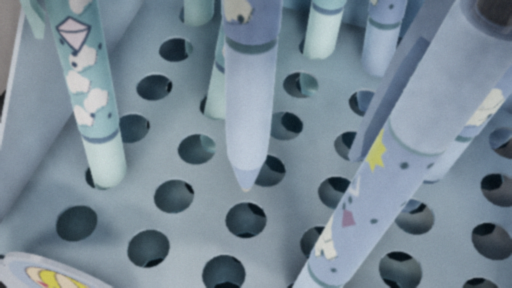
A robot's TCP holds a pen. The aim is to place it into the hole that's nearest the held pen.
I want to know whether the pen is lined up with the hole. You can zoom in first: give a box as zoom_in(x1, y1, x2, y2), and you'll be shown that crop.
zoom_in(190, 110, 350, 270)
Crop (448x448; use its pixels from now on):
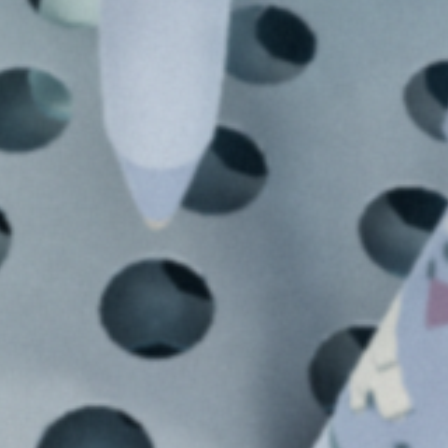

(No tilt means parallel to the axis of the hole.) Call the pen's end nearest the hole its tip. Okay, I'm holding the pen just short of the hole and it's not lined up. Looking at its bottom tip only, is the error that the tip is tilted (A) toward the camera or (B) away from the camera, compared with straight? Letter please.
A

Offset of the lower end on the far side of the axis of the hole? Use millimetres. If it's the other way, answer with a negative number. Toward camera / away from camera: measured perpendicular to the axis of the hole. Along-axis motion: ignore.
-0.1
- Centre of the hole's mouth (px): [156, 305]
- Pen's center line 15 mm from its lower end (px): [160, 115]
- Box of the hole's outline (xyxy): [98, 254, 214, 358]
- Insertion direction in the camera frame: [0.01, 0.55, 0.84]
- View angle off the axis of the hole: 26.1°

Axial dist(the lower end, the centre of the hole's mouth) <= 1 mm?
No
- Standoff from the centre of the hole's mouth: 17.9 mm
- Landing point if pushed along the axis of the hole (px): [161, 306]
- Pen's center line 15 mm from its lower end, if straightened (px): [152, 132]
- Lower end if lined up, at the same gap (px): [151, 218]
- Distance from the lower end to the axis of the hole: 0.5 mm
